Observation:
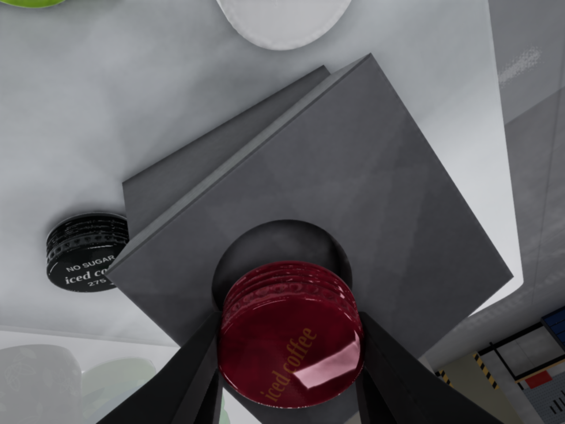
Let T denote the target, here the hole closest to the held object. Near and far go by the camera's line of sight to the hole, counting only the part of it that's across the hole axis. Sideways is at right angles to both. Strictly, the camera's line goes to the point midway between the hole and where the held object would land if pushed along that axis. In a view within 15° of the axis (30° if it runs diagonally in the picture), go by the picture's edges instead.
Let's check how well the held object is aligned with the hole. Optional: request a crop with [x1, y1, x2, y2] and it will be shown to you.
[160, 144, 440, 424]
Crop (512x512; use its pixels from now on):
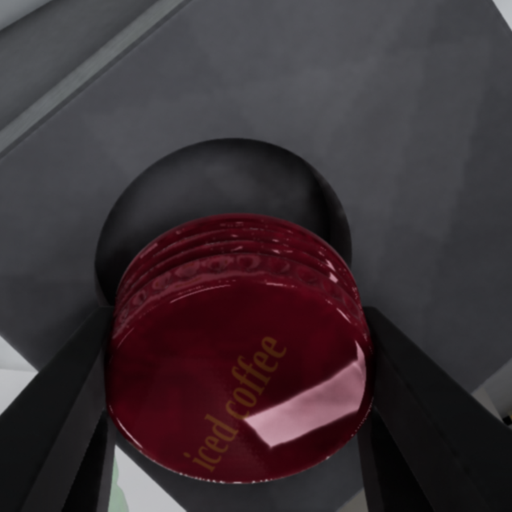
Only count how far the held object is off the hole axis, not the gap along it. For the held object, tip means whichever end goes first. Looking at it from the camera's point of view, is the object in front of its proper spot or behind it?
behind
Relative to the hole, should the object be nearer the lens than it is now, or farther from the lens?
Nearer
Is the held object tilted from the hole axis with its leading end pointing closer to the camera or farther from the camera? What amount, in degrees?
8° closer
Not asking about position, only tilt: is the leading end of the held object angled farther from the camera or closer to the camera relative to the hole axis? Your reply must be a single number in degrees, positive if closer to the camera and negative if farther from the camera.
8
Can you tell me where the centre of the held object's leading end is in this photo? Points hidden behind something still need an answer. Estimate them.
(236, 310)
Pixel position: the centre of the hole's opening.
(227, 266)
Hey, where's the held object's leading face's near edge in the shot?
(185, 217)
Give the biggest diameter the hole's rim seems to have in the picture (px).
264
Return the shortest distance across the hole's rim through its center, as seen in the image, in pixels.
241
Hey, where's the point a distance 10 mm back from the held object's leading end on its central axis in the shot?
(238, 356)
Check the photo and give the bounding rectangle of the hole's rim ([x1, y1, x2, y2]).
[94, 138, 351, 387]
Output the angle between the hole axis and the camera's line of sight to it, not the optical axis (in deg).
25
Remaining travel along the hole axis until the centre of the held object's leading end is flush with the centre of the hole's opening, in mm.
5.2 mm
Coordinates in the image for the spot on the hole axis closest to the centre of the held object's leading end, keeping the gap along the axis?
(234, 279)
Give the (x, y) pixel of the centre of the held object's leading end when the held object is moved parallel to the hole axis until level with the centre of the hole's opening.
(230, 296)
